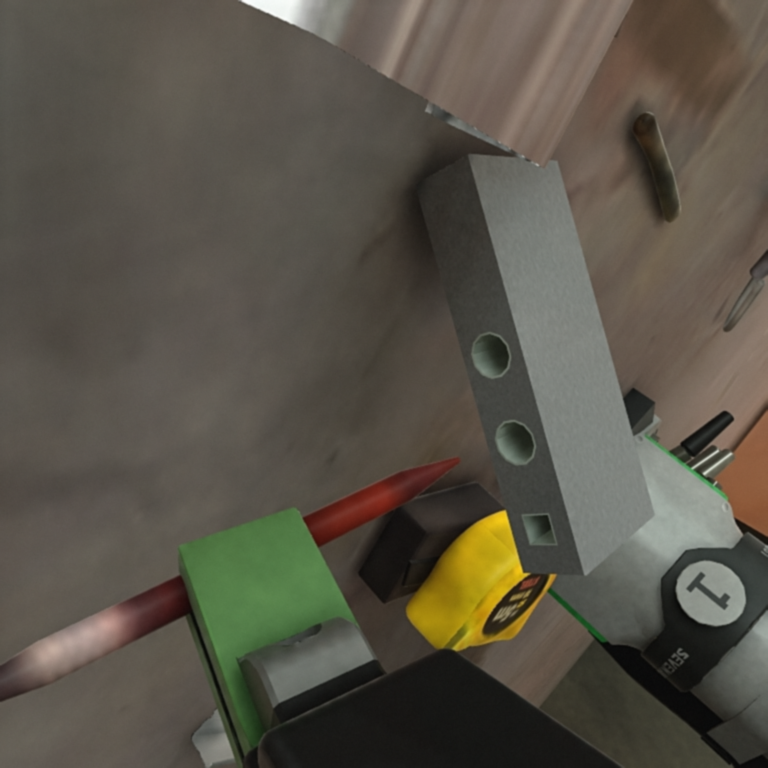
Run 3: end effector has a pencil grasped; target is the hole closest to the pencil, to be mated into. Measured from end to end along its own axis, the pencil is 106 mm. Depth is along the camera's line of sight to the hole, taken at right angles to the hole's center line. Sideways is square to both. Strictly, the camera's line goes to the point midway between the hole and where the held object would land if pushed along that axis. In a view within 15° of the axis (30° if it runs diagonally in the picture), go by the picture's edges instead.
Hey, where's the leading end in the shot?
[459, 458]
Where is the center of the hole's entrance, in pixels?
[515, 442]
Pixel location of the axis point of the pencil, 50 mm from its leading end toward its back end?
[280, 546]
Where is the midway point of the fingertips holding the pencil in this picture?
[237, 555]
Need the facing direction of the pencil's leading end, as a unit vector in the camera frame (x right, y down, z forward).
[0.78, -0.29, 0.55]
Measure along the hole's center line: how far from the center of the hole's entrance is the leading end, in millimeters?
19.6 mm
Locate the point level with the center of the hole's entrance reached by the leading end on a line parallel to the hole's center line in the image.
[504, 437]
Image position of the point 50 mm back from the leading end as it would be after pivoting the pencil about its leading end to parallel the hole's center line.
[300, 533]
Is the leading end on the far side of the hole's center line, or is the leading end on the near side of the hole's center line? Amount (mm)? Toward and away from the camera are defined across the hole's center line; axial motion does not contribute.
Far side, 2.4 mm
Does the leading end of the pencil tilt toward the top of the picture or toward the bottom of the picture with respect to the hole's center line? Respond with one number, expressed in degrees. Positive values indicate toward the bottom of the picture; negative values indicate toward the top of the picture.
-1
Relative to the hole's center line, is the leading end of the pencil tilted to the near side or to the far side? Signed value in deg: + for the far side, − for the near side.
-11
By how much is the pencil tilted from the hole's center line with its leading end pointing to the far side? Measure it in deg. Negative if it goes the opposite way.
-11
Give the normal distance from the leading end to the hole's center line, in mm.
3.3 mm
